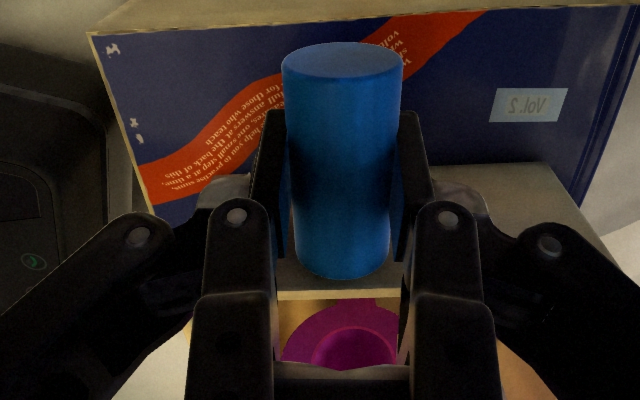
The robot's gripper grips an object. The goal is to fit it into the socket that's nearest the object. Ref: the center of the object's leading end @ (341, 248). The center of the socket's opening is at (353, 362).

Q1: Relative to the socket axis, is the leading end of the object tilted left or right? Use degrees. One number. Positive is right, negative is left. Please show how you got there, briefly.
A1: Leading end at (341, 248)
50 mm back along its center line: (341, 97)
If it were straight, that would be at (326, 103)
The difference has a component of 15.1 px right
At about 4.02 px/mm, that's 15.1 / 4.02 = 3.8 mm
Its tail end leans asin(3.8 / 50) = 4° that way, so its leading end points left
Final answer: -4
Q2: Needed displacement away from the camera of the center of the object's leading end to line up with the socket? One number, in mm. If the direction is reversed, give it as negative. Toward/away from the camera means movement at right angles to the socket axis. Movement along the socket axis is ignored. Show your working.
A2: Leading end at (341, 248), socket at (353, 362)
Gap along the axis ≈ 60.8 mm
Pushed straight in, it lands at (353, 356)
Its miss has a component of 5.3 px away from the camera
Scale that way ≈ 2.27 px/mm
Offset = 5.3 / 2.27 = 2.3 mm
Final answer: -2.3
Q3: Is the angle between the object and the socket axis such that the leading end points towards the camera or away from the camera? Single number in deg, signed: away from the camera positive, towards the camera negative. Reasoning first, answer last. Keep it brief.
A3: If it were straight, the object would be seen about 45° from end-on
It's seen about 49° from end-on
Its tail end leans 49 - 45 = 4° away from the camera, so its leading end points towards the camera
Final answer: -4
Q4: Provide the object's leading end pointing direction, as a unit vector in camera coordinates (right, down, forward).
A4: [0.03, 0.82, 0.57]
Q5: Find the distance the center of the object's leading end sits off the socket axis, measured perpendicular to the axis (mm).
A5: 2.3 mm
